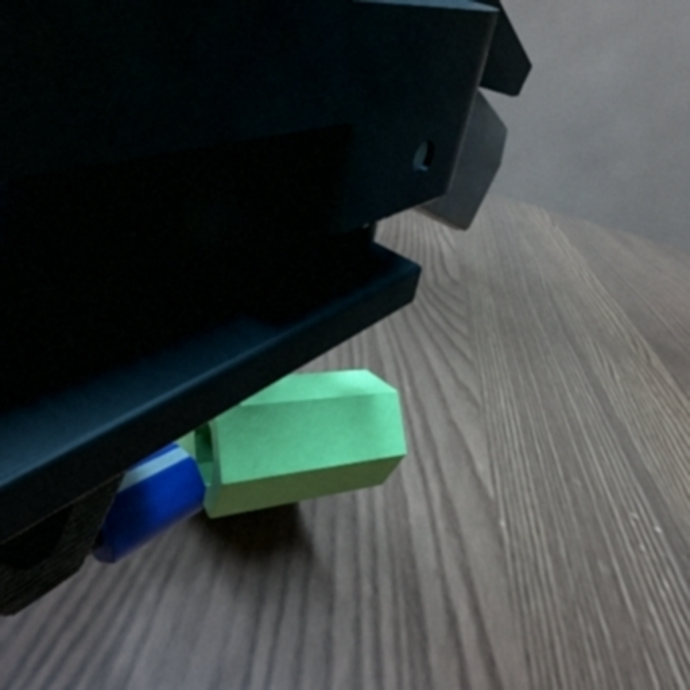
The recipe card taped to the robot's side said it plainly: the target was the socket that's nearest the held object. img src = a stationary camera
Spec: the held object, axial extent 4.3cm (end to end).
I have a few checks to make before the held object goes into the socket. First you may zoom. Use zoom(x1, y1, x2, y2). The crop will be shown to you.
zoom(50, 390, 240, 580)
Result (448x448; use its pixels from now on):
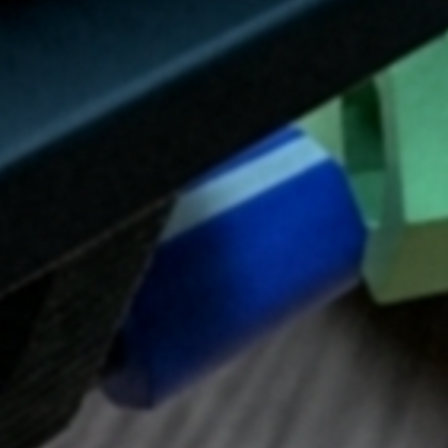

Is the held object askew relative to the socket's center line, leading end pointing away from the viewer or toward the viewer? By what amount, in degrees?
away, 19°

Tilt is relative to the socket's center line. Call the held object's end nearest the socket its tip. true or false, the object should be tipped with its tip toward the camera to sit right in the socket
true

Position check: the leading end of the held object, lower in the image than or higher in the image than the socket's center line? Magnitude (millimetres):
lower, 6.1 mm

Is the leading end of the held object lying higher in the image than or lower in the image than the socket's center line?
lower
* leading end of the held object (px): (312, 205)
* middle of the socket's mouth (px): (361, 138)
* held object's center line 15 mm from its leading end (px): (177, 279)
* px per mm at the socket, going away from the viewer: 2.4
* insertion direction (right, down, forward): [0.87, -0.03, 0.49]
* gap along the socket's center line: 5.4 mm
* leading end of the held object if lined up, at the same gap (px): (308, 145)
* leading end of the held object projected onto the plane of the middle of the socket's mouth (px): (365, 197)
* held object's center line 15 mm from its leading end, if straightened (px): (152, 230)
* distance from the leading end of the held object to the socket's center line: 6.1 mm
